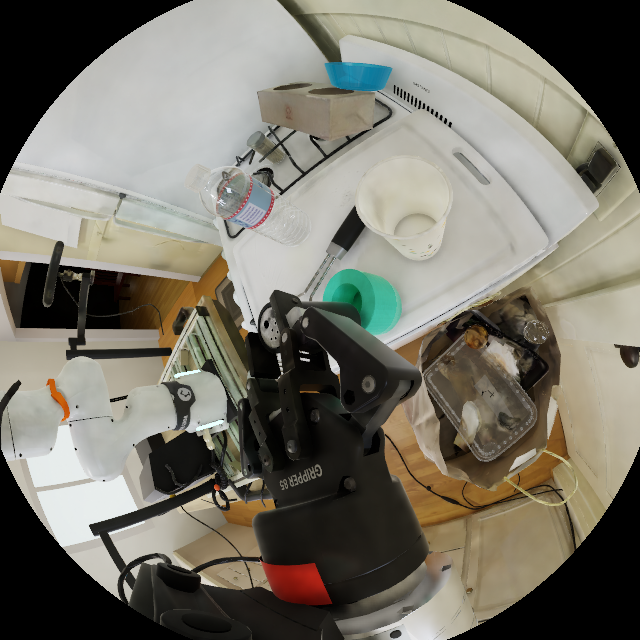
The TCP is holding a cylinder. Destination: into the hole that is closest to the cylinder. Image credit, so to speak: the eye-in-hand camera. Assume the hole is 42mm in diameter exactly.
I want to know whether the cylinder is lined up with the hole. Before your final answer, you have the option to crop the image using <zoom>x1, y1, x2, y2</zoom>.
<zoom>190, 230, 360, 400</zoom>
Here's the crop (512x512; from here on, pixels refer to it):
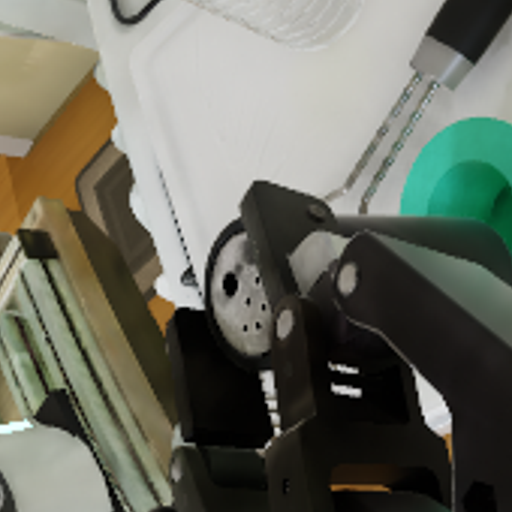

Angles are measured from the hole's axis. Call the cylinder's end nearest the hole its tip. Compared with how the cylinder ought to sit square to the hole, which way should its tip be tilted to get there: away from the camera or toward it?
Toward it

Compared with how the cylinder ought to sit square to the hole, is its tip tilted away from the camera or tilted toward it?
Away from the camera

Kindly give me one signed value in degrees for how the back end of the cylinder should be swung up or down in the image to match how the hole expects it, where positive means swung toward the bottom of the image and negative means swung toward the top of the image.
-2°

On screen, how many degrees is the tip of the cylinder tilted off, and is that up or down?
2°, up

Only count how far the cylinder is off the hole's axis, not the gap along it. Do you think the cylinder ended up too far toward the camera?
Yes

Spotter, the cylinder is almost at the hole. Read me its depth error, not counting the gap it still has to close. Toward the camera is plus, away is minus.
+4 mm

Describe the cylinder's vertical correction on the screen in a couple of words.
Move it up
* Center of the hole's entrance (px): (469, 220)
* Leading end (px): (464, 277)
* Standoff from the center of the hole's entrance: 0.006 m
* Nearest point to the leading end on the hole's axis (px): (457, 219)
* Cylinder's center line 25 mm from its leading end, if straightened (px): (411, 278)
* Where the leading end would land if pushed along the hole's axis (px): (476, 277)
